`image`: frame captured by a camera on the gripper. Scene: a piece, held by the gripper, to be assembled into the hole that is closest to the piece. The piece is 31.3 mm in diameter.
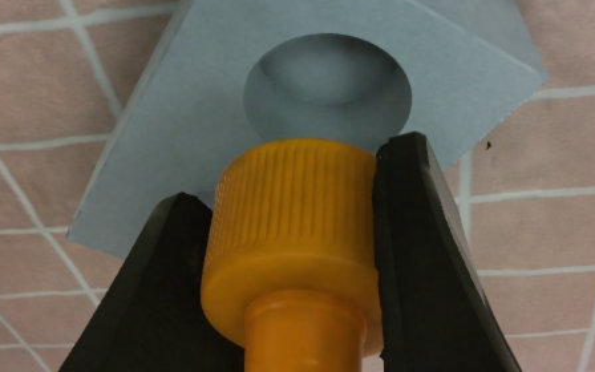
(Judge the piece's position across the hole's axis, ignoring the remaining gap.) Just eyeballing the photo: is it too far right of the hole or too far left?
It's too far left.
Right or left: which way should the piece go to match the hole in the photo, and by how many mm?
Right, 2.1 mm
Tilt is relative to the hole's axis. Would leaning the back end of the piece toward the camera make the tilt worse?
No
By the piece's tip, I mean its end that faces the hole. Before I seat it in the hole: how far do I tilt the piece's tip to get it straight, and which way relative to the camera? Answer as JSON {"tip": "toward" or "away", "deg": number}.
{"tip": "away", "deg": 2}
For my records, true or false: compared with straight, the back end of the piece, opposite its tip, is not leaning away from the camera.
False
